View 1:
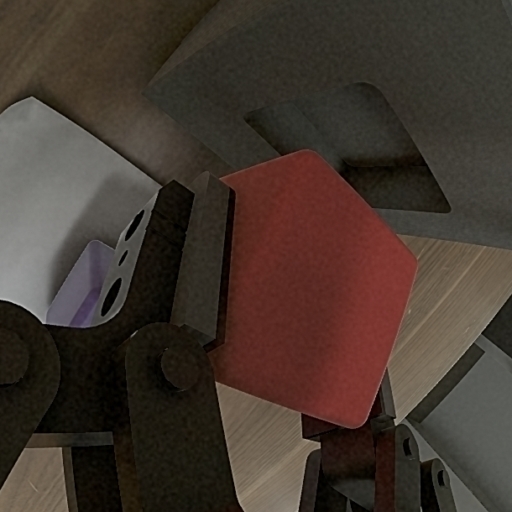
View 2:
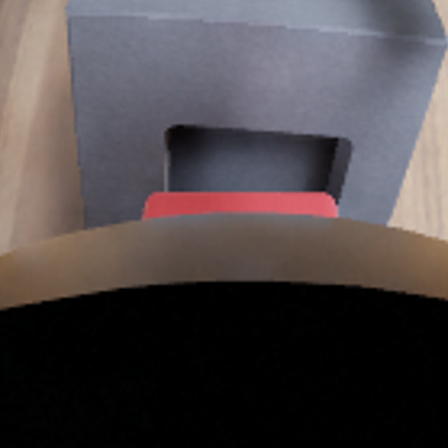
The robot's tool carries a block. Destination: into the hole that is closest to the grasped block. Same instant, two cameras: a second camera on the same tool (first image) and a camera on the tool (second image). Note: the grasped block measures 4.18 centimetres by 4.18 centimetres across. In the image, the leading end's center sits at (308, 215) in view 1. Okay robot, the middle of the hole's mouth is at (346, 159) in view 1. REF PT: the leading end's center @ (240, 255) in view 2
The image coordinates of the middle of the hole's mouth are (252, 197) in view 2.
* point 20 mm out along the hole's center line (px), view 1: (315, 223)
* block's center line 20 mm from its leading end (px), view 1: (276, 292)
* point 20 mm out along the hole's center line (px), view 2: (252, 256)
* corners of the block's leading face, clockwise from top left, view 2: (148, 187), (333, 188), (317, 312), (160, 311)
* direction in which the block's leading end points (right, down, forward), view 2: [0.02, -0.71, 0.71]
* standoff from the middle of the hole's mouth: 19.8 mm
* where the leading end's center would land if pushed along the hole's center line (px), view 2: (240, 196)
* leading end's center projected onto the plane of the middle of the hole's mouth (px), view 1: (340, 152)

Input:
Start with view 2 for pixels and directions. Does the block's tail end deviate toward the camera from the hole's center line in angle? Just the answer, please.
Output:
yes

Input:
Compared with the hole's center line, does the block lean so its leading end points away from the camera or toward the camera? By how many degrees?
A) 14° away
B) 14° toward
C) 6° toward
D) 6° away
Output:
D

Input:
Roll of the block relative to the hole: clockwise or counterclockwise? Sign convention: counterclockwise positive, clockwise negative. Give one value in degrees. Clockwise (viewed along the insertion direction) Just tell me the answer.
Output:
5

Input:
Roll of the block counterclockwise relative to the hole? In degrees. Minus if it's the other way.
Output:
5

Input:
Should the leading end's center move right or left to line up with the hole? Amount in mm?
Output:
right, 2.9 mm

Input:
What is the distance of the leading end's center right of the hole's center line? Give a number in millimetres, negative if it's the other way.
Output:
-2.9

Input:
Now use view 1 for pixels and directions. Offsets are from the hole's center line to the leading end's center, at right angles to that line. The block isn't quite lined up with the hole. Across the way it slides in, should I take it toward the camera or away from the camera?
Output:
away

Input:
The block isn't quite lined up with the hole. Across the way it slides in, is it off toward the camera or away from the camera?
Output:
toward

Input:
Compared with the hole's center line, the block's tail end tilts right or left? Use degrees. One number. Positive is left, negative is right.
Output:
-4

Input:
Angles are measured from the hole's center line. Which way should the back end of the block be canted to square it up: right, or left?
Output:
It should be canted left.
